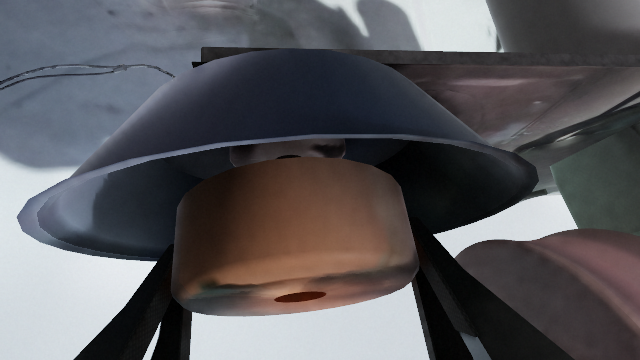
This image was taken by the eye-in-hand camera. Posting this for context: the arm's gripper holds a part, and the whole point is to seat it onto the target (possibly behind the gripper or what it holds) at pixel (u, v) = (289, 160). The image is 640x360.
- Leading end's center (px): [293, 214]
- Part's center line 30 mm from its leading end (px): [299, 286]
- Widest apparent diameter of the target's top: 112 px
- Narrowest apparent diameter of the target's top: 43 px
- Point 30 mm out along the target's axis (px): [294, 223]
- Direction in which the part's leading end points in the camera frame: [-0.12, -0.88, 0.46]
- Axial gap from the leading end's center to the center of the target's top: 27.5 mm
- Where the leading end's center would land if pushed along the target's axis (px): [288, 155]
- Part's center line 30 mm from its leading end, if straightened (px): [299, 288]
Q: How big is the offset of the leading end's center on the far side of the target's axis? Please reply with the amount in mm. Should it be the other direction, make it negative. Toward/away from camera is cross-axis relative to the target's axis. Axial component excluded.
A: -6.8
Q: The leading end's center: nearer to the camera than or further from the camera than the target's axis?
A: Nearer
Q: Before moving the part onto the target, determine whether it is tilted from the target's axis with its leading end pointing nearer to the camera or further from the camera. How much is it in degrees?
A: Further, 9°
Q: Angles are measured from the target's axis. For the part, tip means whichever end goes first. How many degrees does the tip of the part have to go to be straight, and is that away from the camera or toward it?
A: 9°, toward the camera
